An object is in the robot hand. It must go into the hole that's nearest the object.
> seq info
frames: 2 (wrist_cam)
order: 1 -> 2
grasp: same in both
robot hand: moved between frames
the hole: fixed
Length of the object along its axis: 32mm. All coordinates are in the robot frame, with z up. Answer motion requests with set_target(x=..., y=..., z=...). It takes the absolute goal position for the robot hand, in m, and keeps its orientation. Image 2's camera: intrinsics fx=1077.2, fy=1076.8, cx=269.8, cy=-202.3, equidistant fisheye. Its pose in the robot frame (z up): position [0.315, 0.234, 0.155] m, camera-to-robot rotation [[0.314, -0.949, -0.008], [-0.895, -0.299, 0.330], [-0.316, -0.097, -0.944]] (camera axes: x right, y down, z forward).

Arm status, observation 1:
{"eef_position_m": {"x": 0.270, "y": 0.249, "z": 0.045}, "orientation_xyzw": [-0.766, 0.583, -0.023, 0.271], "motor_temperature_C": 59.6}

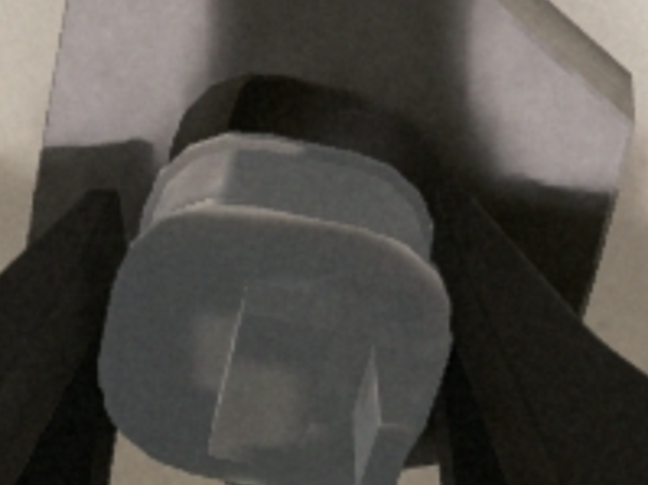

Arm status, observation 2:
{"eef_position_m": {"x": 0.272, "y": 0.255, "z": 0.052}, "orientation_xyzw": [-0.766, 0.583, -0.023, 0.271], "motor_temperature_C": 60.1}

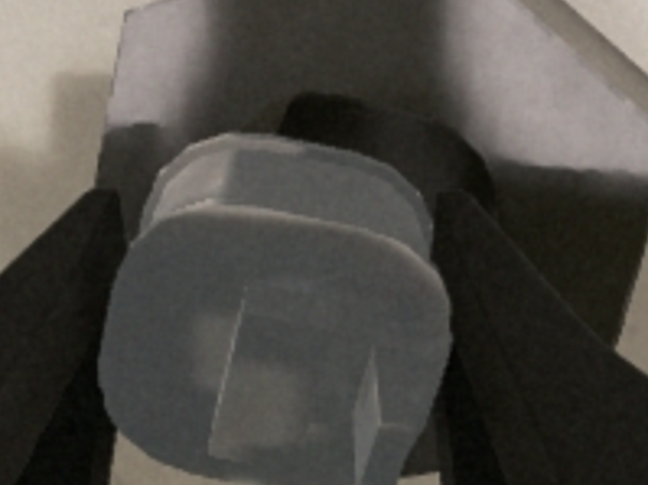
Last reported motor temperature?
60.1 C
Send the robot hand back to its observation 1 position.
set_target(x=0.270, y=0.249, z=0.045)
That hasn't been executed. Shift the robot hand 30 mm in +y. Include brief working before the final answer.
Now at {"x": 0.272, "y": 0.255, "z": 0.052}
Move by {"x": 0.000, "y": 0.030, "z": 0.000}
x: 0.272 + 0.000 = 0.272
y: 0.255 + 0.030 = 0.285
z: 0.052 + 0.000 = 0.052
Answer: set_target(x=0.272, y=0.285, z=0.052)
